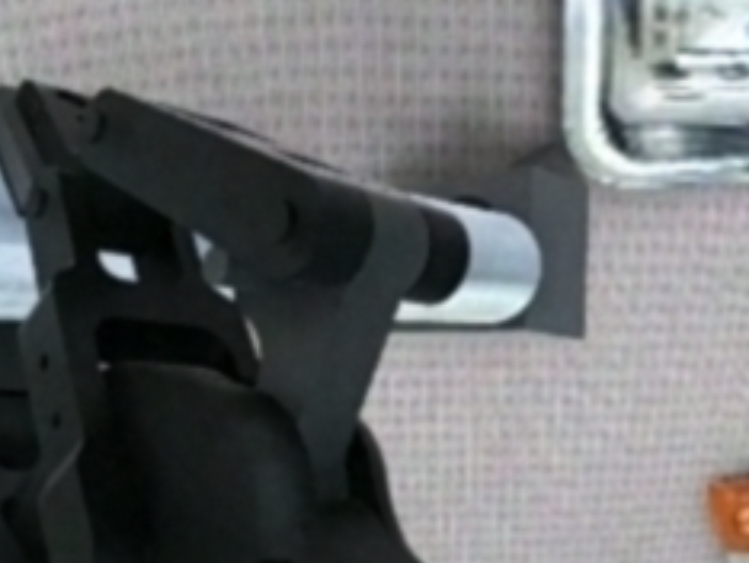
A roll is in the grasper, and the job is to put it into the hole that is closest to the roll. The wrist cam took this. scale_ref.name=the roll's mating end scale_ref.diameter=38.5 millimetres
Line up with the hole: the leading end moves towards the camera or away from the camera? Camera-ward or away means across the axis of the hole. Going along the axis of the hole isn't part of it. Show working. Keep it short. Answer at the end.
Leading end at [494, 267], hole at [461, 247]
Gap along the axis ≈ 9.4 mm
Pushed straight in, it lands at [510, 271]
Its miss has a component of 52.4 px towards the camera
Scale that way ≈ 2.11 px/mm
Offset = 52.4 / 2.11 = 24.8 mm
Final answer: Away

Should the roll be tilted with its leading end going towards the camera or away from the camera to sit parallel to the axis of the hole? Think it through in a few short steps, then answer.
If it were straight, the roll would be seen about 38° from end-on
It's seen about 30° from end-on
Its tail end leans 38 - 30 = 8° towards the camera, so its leading end points away from the camera
Final answer: Towards

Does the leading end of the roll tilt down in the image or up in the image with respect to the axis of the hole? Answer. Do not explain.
Up

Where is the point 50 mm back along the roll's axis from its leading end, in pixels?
[412, 260]

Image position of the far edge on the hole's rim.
[424, 238]

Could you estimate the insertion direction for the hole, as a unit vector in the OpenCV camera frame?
[0.68, 0.10, 0.73]

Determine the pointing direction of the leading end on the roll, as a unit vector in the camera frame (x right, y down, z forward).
[0.59, 0.00, 0.81]
